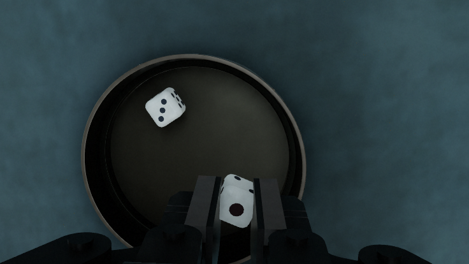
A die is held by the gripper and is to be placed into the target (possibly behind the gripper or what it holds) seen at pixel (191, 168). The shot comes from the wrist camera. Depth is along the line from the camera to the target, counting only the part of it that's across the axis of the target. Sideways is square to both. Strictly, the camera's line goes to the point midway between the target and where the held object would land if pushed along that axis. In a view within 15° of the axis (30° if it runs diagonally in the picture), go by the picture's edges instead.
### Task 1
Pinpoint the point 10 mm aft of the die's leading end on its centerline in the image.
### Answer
(236, 208)
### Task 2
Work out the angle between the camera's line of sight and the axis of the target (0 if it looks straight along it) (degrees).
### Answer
21.1°
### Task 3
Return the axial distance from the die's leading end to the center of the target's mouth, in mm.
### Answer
34 mm
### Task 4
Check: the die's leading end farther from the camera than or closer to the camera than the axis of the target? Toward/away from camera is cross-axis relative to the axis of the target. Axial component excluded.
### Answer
closer
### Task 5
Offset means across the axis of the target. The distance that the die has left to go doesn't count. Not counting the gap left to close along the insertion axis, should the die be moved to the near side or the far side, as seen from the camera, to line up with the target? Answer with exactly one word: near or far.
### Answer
far
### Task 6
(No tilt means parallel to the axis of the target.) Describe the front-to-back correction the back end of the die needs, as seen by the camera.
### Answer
Leaning toward the camera
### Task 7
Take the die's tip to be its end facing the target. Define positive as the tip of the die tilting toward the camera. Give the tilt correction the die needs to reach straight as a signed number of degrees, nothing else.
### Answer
-3.7
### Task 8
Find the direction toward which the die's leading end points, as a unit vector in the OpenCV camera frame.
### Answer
[0.02, -0.34, 0.94]
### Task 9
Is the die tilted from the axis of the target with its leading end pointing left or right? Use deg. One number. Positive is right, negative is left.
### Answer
-5.7
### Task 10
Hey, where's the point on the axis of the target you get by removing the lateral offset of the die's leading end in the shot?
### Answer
(172, 204)
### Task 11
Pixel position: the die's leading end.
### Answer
(237, 191)
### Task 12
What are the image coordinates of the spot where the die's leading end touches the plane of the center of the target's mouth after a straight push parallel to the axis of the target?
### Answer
(245, 157)
